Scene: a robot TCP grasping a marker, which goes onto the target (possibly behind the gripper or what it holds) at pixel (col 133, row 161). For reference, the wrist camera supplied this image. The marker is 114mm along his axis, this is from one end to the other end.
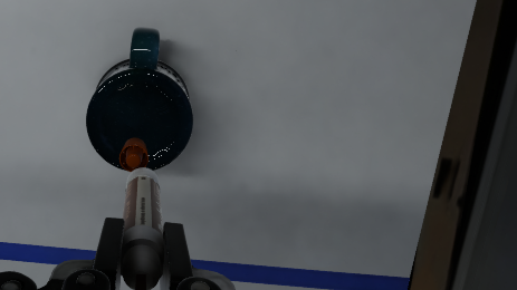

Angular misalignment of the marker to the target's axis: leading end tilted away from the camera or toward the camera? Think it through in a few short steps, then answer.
If it were straight, the marker would be seen about 21° from end-on
It's seen about 17° from end-on
Its rear end leans 21 - 17 = 4° toward the camera, so its leading end points away from the camera
So: Away

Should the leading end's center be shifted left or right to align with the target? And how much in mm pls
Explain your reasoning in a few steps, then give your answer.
Leading end at (142, 183), target at (133, 161)
Gap along the axis ≈ 23.3 mm
Pushed straight on, it lands at (143, 169)
Its miss has a component of 10.3 px right
Scale that way ≈ 1.66 px/mm
Offset = 10.3 / 1.66 = 6.2 mm
So: Left, 6.2 mm

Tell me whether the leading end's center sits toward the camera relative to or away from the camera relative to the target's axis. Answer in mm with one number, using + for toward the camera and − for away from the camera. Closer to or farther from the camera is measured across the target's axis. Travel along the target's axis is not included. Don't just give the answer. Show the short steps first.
Leading end at (142, 183), target at (133, 161)
Gap along the axis ≈ 23.3 mm
Pushed straight on, it lands at (143, 169)
Its miss has a component of 7.2 px away from the camera
Scale that way ≈ 1.57 px/mm
Offset = 7.2 / 1.57 = 4.6 mm
So: -4.6

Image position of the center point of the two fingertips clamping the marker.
(141, 245)

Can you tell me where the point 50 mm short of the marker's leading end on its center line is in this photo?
(142, 216)

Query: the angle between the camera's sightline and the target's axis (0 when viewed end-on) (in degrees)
18°
